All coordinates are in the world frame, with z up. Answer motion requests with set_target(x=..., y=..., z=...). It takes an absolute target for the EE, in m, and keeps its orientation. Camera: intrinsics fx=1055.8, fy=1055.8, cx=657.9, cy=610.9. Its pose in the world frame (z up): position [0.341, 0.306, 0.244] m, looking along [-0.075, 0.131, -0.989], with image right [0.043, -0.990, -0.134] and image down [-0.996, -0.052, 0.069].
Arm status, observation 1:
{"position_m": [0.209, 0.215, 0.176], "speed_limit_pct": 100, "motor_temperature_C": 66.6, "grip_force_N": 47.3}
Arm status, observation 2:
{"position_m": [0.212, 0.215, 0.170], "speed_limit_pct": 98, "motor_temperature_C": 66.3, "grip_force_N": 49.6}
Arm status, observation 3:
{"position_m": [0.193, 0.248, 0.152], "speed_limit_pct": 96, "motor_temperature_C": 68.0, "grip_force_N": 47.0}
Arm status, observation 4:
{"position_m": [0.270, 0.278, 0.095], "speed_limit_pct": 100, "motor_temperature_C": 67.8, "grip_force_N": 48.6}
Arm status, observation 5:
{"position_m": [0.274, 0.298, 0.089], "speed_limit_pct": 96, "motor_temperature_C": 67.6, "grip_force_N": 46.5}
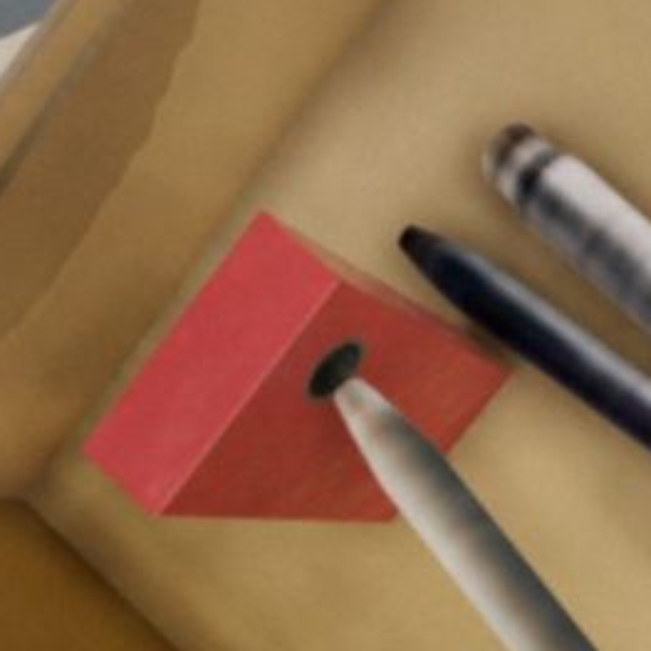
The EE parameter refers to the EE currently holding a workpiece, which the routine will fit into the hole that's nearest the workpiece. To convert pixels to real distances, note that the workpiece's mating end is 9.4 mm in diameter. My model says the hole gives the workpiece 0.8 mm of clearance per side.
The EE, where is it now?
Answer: [0.274, 0.298, 0.089]
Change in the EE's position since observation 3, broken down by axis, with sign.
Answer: [0.081, 0.050, -0.063]
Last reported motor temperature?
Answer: 67.6 C
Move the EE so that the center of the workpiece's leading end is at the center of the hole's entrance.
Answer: set_target(x=0.277, y=0.299, z=0.092)
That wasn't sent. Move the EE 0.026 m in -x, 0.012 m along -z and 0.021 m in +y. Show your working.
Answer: Now at [0.274, 0.298, 0.089]
Move by [-0.026, 0.021, -0.012]
x: 0.274 - 0.026 = 0.248
y: 0.298 + 0.021 = 0.319
z: 0.089 - 0.012 = 0.077
=> set_target(x=0.248, y=0.319, z=0.077)
